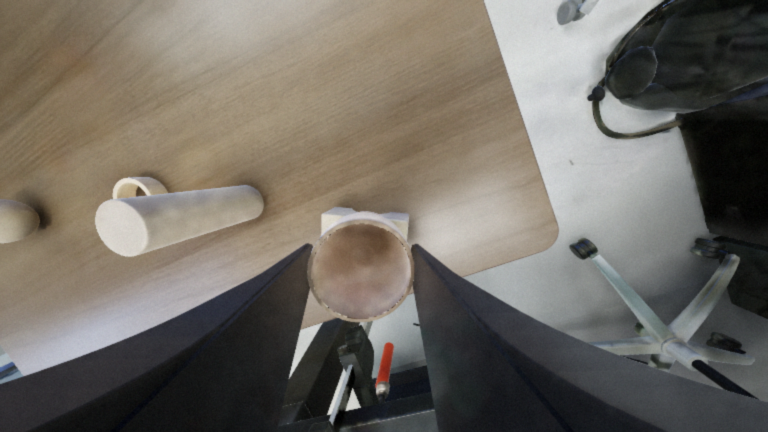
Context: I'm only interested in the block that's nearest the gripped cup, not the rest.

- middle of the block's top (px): (362, 237)
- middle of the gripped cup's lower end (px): (365, 241)
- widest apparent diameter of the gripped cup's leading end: 61 px
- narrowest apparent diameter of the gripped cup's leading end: 59 px
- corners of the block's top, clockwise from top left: (321, 213), (408, 221), (404, 262), (320, 252)
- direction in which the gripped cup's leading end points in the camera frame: [-0.05, -0.12, 0.99]
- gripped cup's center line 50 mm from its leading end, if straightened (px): (342, 275)

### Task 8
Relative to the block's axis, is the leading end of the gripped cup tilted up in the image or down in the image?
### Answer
down

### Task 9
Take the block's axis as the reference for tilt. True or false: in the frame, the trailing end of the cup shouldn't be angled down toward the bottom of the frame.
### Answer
False

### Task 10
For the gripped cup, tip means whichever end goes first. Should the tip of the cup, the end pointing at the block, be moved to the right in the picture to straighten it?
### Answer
Yes

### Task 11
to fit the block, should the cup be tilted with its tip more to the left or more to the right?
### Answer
right
